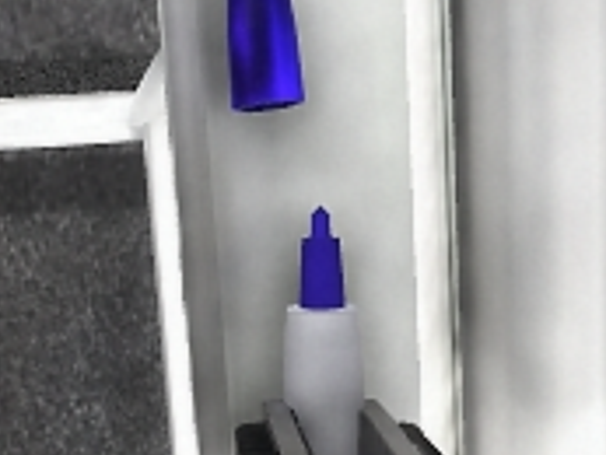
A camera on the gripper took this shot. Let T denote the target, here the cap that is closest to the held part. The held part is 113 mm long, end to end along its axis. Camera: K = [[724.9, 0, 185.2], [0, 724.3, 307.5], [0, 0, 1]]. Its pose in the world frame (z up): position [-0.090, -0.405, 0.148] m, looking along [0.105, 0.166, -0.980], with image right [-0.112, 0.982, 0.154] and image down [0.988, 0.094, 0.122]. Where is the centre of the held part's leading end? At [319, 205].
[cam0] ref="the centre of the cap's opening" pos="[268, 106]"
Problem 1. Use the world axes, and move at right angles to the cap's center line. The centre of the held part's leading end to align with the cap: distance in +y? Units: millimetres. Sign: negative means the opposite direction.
-8.7

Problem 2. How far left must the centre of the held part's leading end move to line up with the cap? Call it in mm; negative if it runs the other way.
8.9

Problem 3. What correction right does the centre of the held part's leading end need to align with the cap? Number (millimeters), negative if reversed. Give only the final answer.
-8.9

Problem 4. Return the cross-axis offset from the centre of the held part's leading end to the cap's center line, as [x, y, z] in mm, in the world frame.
[2.0, -8.7, -1.3]

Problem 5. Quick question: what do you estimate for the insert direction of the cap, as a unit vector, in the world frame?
[-0.97, -0.22, 0.00]

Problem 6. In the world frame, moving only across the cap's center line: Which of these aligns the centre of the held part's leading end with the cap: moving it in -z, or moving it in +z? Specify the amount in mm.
Unclear from this view: somewhere between 8.0 mm -z and 2.0 mm +z. A closer look or another angle would help.

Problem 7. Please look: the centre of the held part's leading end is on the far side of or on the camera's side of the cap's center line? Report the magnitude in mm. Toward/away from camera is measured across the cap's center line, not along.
Can't tell exactly from this view: probably between 18.0 mm to the camera's side and 7.0 mm to the far side. I'd look again from closer, or from another side.

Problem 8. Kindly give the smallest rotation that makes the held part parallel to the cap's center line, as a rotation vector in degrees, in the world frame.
[0, -1, 4]

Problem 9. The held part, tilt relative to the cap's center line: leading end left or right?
Right

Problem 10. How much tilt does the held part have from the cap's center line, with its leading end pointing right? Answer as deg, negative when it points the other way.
4

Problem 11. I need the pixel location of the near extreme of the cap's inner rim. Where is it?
[267, 103]

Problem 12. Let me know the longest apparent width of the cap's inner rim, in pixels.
57 px

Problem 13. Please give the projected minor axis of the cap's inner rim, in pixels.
7 px

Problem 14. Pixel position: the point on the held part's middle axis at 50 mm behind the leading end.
[325, 430]

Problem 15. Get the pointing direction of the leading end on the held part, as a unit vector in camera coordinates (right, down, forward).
[-0.05, -0.99, -0.14]

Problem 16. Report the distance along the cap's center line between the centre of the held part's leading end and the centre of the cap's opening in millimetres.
21.6 mm

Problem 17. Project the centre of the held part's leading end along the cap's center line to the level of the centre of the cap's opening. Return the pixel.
[311, 101]

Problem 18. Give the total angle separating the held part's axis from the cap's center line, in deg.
4 deg
